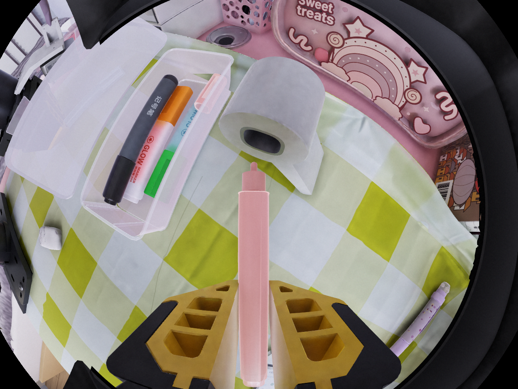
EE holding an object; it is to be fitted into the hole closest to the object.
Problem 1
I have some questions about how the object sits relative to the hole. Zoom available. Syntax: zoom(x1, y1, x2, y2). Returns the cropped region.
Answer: zoom(130, 60, 330, 260)
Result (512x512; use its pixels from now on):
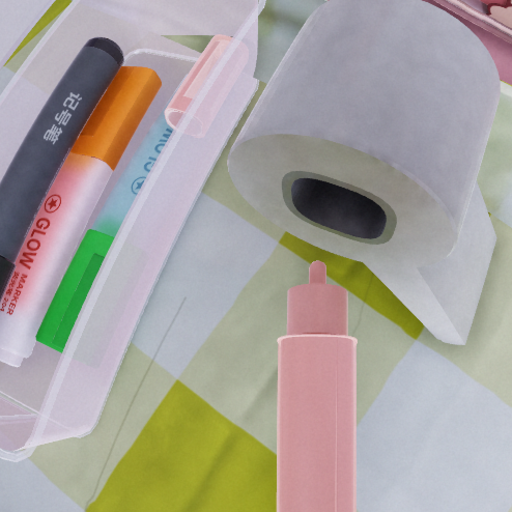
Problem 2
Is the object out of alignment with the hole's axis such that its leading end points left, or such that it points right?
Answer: Left
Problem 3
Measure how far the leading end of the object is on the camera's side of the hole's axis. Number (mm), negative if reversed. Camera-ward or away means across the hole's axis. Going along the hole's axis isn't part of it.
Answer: -1
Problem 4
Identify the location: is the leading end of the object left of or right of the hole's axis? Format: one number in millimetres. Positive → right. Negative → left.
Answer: 0
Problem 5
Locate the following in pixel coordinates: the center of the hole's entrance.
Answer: [337, 210]
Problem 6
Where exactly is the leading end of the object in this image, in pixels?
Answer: [317, 261]
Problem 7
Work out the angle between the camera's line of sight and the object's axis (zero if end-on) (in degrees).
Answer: 69.3
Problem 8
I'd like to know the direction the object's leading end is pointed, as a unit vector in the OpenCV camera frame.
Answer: [0.00, -0.98, 0.20]
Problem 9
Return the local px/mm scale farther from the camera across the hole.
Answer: 2.1
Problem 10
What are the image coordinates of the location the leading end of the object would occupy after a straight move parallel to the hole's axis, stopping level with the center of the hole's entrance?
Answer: [338, 212]
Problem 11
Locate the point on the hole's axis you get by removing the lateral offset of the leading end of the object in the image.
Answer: [317, 259]
